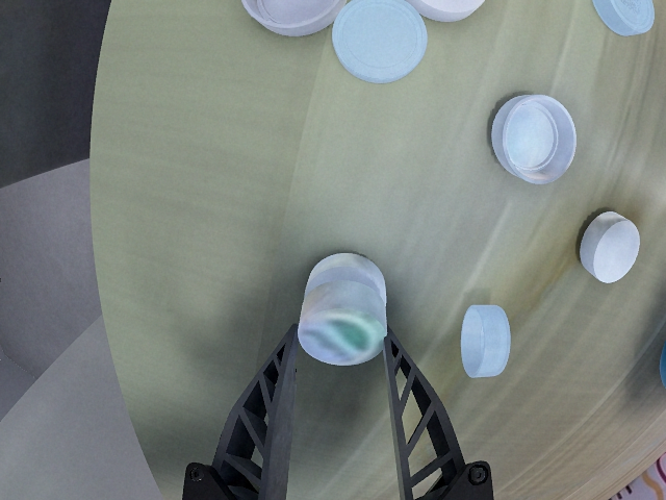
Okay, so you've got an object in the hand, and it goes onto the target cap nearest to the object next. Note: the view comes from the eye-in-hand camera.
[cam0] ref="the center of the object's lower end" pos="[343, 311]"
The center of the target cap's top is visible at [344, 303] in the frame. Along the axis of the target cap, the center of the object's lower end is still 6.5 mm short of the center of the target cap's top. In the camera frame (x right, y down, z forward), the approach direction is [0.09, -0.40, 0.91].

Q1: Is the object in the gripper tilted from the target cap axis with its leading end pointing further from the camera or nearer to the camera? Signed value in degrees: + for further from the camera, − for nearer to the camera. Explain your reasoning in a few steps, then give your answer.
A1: If it were straight, the object would be seen about 35° from end-on
It's seen about 45° from end-on
Its back end leans 45 - 35 = 10° further from the camera, so its leading end points nearer to the camera
Final answer: -10

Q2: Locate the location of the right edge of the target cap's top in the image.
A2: [385, 307]

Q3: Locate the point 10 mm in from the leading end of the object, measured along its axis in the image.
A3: [342, 330]

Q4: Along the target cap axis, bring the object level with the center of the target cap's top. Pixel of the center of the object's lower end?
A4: [344, 302]
